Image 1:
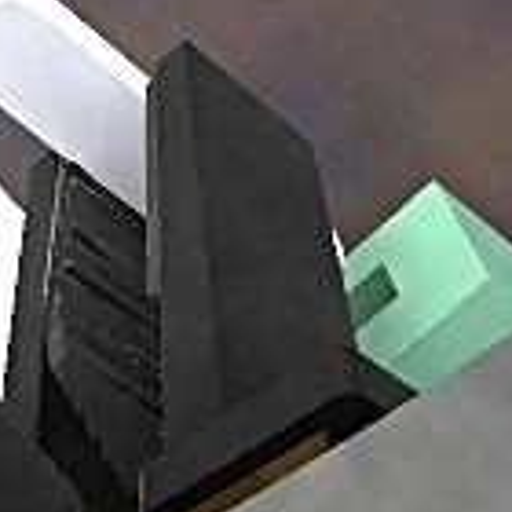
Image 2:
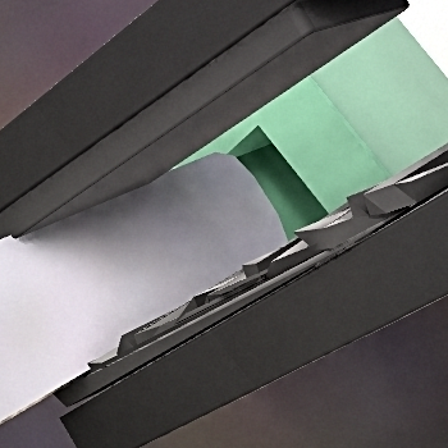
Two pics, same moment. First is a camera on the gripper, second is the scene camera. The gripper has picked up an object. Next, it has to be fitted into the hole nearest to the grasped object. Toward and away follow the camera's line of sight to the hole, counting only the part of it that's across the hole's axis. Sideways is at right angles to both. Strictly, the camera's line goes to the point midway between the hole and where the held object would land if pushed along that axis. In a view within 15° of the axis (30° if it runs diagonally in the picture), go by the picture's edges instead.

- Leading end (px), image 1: (320, 287)
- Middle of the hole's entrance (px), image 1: (350, 312)
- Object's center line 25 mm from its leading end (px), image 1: (215, 205)
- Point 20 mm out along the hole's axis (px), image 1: (272, 257)
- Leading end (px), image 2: (247, 207)
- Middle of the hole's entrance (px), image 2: (276, 197)
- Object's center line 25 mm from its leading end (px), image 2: (148, 257)
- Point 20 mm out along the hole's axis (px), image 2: (213, 227)
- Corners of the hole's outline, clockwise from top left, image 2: (213, 165), (258, 125), (342, 230), (295, 269)
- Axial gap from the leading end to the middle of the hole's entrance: 8.4 mm
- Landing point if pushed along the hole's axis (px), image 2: (272, 196)
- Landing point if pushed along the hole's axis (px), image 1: (352, 309)
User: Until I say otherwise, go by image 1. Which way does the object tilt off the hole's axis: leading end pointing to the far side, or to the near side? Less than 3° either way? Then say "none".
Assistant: Near side
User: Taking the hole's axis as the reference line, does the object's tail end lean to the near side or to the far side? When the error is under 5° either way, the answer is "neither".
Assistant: neither
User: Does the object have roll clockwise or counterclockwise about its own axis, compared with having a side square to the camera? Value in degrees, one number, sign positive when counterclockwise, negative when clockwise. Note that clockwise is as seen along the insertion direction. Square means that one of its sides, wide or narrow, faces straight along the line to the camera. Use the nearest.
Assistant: -27
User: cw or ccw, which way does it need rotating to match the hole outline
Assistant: ccw
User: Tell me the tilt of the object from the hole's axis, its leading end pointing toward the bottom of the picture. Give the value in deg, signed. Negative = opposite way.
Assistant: 2
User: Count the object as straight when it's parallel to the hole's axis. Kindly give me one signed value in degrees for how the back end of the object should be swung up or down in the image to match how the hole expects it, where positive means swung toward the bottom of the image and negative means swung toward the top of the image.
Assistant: +2°
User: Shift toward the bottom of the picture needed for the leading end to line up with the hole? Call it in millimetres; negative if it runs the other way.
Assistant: 0.6
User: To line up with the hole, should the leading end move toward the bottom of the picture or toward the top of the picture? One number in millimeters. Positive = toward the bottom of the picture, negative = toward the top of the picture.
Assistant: 0.6
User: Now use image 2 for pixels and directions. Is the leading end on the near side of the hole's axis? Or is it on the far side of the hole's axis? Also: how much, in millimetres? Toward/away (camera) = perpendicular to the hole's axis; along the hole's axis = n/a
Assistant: 0.4 mm to the far side
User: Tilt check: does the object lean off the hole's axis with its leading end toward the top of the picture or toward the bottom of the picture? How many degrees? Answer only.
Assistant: 1° up
